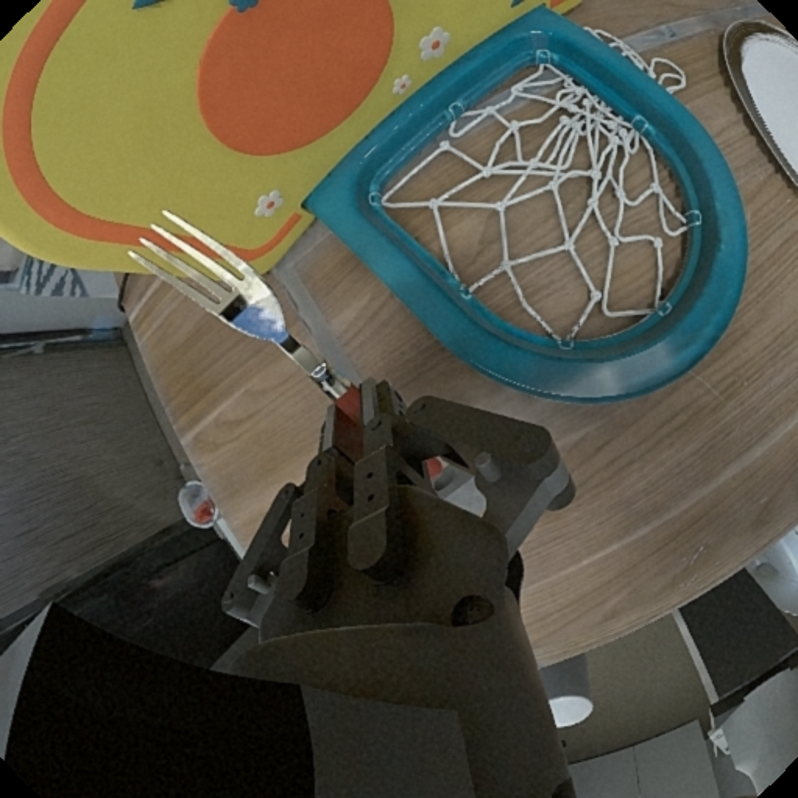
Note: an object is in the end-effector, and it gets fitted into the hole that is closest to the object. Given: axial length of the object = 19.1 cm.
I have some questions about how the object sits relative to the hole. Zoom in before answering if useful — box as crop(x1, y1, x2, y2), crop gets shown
crop(350, 390, 510, 550)
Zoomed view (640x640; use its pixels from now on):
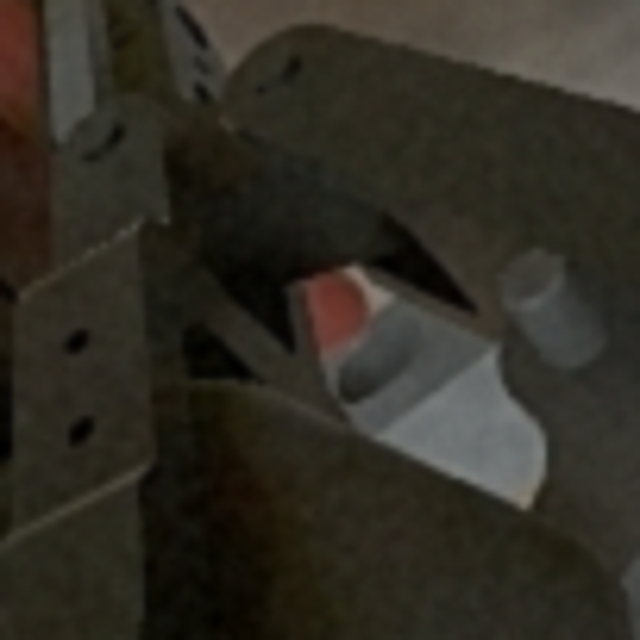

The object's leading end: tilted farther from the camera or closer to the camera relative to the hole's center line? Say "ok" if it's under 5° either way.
farther

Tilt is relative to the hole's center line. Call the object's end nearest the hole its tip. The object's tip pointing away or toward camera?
away

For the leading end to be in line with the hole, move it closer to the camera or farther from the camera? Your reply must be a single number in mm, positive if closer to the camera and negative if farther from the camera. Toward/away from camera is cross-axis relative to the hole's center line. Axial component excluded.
-10.1

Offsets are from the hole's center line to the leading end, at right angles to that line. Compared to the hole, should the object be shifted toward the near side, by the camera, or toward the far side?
Toward the far side, 10.1 mm.
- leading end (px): (334, 337)
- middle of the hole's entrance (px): (378, 360)
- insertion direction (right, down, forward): [0.67, 0.57, 0.48]
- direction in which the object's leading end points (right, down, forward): [0.55, 0.56, 0.62]
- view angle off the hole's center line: 48°
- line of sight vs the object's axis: 40°
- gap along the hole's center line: 19.2 mm
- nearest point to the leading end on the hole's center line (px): (305, 307)
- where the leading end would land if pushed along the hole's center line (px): (409, 390)
